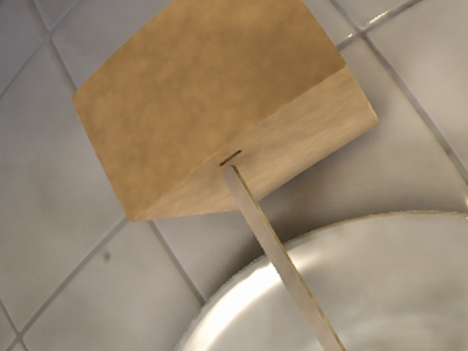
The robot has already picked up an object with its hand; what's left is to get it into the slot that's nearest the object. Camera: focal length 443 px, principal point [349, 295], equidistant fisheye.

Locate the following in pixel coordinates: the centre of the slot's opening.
[229, 158]
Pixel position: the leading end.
[227, 170]
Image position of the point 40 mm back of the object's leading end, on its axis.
[311, 313]
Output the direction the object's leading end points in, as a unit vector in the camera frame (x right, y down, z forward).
[-0.52, -0.86, 0.01]
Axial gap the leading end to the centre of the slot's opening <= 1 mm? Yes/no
Yes
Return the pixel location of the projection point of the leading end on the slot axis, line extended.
[231, 161]
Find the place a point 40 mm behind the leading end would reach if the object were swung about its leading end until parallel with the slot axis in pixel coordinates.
[312, 312]
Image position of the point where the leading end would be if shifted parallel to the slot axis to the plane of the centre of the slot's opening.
[226, 167]
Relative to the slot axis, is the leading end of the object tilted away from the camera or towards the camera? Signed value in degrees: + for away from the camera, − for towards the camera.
+6.5
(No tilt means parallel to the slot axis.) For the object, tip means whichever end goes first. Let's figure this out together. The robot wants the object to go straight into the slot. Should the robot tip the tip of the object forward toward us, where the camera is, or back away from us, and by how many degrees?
Forward toward us, 6.5 degrees.
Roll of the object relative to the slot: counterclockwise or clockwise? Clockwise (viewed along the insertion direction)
Counterclockwise
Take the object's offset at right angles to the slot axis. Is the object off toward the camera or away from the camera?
away from the camera
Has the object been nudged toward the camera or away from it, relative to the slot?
Away from it
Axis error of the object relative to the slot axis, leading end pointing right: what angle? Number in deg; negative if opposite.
+0.3
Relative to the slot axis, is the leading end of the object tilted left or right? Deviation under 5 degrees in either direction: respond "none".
none
